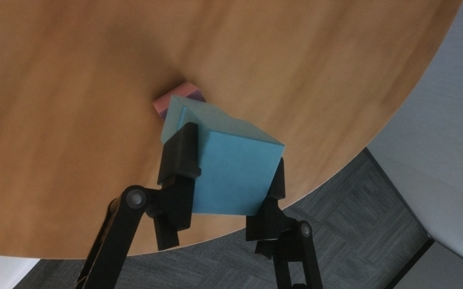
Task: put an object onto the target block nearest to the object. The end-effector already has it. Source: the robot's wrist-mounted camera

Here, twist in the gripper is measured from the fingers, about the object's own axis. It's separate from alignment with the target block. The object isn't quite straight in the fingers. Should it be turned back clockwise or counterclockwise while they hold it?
It should be turned back clockwise, 8 degrees.
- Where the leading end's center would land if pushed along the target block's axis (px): (192, 125)
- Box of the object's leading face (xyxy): [168, 106, 249, 179]

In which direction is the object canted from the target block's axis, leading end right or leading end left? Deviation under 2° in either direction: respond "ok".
ok
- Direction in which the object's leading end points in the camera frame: [-0.38, -0.36, 0.85]
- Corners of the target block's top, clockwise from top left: (183, 105), (233, 117), (218, 165), (168, 158)
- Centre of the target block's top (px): (202, 137)
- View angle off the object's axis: 29°

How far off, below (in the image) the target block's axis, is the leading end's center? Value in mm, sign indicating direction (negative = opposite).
-8

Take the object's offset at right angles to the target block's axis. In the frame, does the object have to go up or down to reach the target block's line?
It has to go down in the frame.

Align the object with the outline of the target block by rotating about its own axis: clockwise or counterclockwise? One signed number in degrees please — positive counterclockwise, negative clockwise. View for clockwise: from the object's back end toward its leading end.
0

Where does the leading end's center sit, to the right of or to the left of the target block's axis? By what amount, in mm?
Left, 5 mm
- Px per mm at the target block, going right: 1.7
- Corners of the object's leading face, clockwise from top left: (186, 106), (249, 121), (229, 179), (168, 172)
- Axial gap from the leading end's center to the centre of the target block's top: 30 mm
